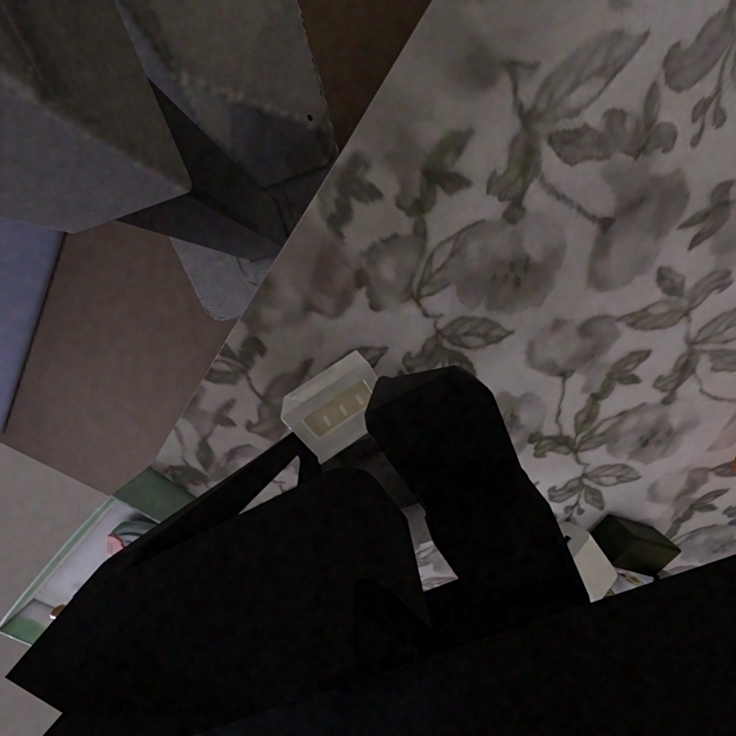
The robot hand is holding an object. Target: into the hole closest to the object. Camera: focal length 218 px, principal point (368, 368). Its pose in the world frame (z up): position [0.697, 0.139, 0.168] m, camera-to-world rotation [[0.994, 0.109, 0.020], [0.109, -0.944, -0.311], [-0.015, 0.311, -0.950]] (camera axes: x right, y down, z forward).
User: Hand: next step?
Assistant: Tilt the object's back end 6° right and 8° farther from the camera, pivoting on its leading end. Roll it 14° clockwise, as seen from its back end. Move the object 6.2 mm closer to the camera. Then push it straight in.
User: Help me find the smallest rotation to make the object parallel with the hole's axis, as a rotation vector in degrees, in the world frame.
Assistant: [-8, -5, -3]
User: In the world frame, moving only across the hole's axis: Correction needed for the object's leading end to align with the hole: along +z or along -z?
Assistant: +z
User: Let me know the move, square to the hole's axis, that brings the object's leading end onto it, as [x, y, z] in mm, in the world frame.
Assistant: [1.9, 1.2, 5.7]
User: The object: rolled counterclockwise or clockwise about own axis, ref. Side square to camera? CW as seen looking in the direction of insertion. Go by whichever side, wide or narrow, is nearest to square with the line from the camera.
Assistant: Clockwise
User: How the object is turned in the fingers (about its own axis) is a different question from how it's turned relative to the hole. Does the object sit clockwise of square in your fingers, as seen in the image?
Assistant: No
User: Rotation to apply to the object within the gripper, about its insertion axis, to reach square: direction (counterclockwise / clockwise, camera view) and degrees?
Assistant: clockwise, 12°
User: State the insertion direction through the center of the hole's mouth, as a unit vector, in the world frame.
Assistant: [0.53, -0.85, 0.00]
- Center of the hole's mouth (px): (371, 452)
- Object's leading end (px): (354, 425)
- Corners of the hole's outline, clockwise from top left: (334, 451), (410, 420), (420, 452), (325, 489)
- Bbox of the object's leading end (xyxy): [317, 392, 398, 465]
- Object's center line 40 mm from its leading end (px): (313, 371)
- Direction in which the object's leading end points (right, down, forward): [0.48, 0.77, 0.42]
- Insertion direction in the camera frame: [0.44, 0.86, 0.27]
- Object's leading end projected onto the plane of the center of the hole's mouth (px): (367, 447)
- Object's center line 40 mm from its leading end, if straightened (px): (319, 364)
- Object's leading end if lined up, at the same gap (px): (358, 429)
